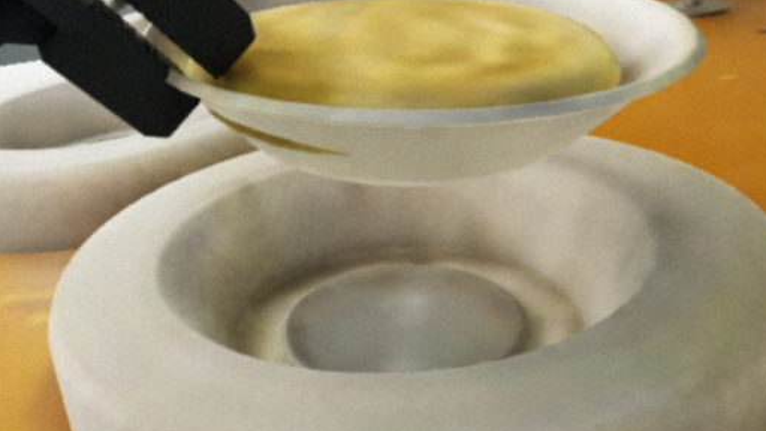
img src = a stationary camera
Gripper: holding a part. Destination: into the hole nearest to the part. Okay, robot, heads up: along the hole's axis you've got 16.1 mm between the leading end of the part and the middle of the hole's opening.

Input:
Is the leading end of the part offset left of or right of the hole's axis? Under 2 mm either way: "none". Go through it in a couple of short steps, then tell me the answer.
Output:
Lower end at [403, 119], hole at [390, 234]
Gap along the axis ≈ 16.1 mm
Pushed straight in, it lands at [409, 217]
Its miss has a component of 20.0 px right
Scale that way ≈ 6.62 px/mm
Offset = 20.0 / 6.62 = 3.0 mm
Answer: right

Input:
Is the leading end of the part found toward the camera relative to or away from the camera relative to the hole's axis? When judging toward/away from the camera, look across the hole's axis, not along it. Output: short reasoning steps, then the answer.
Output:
Lower end at [403, 119], hole at [390, 234]
Gap along the axis ≈ 16.1 mm
Pushed straight in, it lands at [409, 217]
Its miss has a component of 15.7 px away from the camera
Scale that way ≈ 2.83 px/mm
Offset = 15.7 / 2.83 = 5.5 mm
Answer: away

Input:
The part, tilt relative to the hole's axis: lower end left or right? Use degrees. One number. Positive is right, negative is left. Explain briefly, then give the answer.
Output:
Lower end at [403, 119]
10 mm back along its center line: [405, 53]
If it were straight, that would be at [399, 53]
The difference has a component of 5.8 px right
At about 7.1 px/mm, that's 5.8 / 7.1 = 0.8 mm
Its back end leans asin(0.8 / 10) = 5° that way, so its lower end points left
Answer: -5

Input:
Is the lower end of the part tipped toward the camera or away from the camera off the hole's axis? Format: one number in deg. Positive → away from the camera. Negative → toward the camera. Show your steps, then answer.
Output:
If it were straight, the part would be seen about 72° from end-on
It's seen about 69° from end-on
Its back end leans 72 - 69 = 3° toward the camera, so its lower end points away from the camera
Answer: 3
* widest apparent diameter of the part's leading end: 341 px
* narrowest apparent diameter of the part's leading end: 124 px
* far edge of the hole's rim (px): [387, 151]
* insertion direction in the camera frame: [0.12, 0.91, 0.39]
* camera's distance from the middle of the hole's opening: 12.6 cm
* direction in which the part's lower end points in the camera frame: [0.05, 0.90, 0.44]
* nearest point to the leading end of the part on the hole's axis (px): [383, 133]
